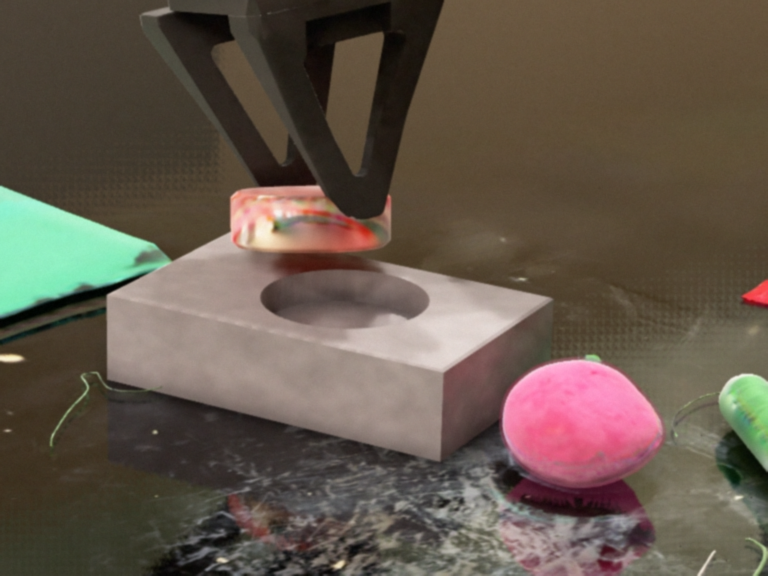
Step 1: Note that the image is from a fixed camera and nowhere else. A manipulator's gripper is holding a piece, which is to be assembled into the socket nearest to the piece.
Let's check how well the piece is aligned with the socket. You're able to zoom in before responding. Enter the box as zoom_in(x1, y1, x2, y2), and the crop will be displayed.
zoom_in(120, 10, 480, 370)
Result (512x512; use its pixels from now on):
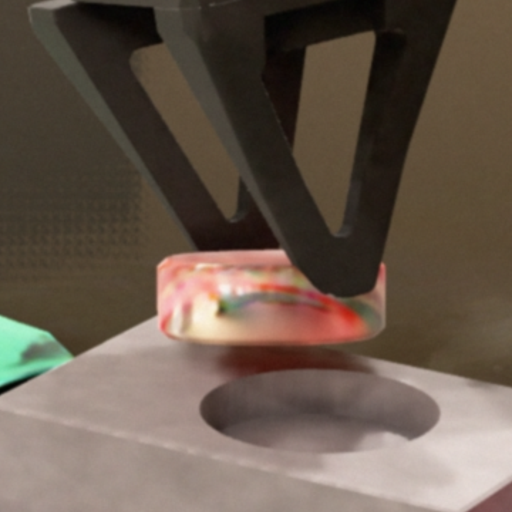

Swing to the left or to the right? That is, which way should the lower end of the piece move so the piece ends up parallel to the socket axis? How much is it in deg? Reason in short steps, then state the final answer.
Lower end at [271, 335]
10 mm back along its center line: [271, 292]
If it were straight, that would be at [272, 294]
The difference has a component of 1.1 px to the left
At about 4.35 px/mm, that's 1.1 / 4.35 = 0.3 mm
Its back end leans asin(0.3 / 10) = 2° that way, so its lower end points to the right
So: 2° left

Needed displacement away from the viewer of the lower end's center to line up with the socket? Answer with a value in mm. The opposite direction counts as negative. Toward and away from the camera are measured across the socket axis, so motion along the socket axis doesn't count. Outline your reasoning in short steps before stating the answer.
Lower end at [271, 335], socket at [319, 410]
Gap along the axis ≈ 9.3 mm
Pushed straight in, it lands at [270, 373]
Its miss has a component of 35.4 px away from the viewer
Scale that way ≈ 1.5 px/mm
Offset = 35.4 / 1.5 = 23.6 mm
So: -23.6

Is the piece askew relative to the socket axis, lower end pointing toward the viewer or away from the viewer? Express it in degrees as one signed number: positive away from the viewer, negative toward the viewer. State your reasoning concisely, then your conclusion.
If it were straight, the piece would be seen about 71° from end-on
It's seen about 85° from end-on
Its back end leans 85 - 71 = 14° away from the viewer, so its lower end points toward the viewer
So: -14

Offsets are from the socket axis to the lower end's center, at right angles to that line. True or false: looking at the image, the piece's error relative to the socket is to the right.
False

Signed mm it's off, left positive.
11.4 mm

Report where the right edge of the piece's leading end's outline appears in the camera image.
[382, 335]

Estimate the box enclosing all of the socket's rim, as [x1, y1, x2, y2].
[199, 369, 439, 453]

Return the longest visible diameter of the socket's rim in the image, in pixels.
241

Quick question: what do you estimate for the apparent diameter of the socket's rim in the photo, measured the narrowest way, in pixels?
84

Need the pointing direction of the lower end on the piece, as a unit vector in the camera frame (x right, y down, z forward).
[0.00, 0.99, 0.11]
